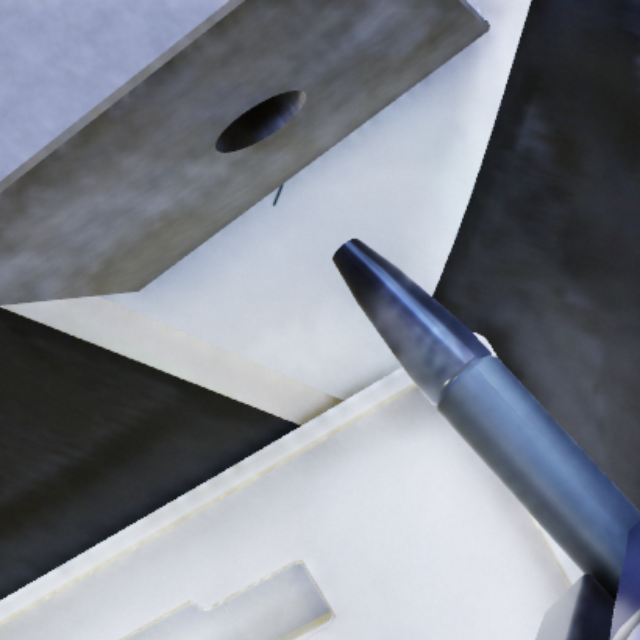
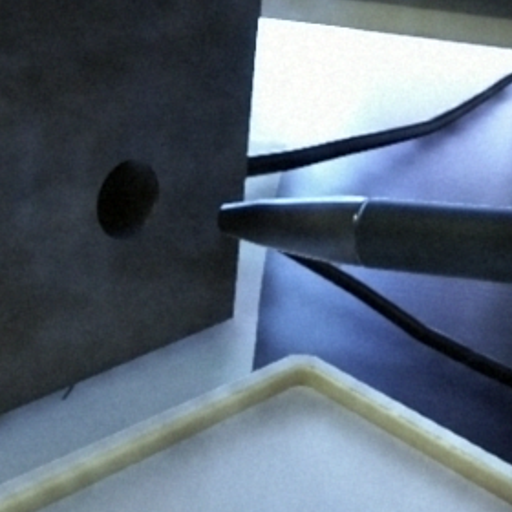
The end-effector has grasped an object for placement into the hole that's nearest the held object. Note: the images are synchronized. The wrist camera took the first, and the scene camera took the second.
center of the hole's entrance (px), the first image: (261, 122)
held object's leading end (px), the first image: (345, 250)
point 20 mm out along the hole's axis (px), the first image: (354, 258)
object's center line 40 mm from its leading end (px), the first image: (573, 500)
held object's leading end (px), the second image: (225, 219)
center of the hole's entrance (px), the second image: (129, 200)
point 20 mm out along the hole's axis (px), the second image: (226, 239)
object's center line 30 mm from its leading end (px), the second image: (429, 239)
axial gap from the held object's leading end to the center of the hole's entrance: 1.9 cm
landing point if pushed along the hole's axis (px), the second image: (131, 183)
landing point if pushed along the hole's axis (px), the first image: (255, 117)

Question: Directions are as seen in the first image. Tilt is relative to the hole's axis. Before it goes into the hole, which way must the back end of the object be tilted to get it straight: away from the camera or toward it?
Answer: The back end must be tilted 12° away from the camera.

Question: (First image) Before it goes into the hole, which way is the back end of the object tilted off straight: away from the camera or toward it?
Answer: The back end is tilted 12° toward the camera.

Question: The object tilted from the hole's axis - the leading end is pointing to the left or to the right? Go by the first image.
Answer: left

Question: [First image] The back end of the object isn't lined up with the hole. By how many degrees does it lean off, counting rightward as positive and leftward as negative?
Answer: +8°

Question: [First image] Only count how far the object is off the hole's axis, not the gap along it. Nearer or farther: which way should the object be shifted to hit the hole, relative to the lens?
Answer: Farther

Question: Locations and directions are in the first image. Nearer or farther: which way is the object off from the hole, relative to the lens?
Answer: Nearer

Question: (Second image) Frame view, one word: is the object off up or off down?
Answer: up

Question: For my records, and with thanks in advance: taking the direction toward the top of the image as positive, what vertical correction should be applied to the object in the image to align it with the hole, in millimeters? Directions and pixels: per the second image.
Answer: -3 mm

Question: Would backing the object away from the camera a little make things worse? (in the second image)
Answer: No

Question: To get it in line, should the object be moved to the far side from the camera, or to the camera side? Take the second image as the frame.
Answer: To the far side from the camera, 1 mm.
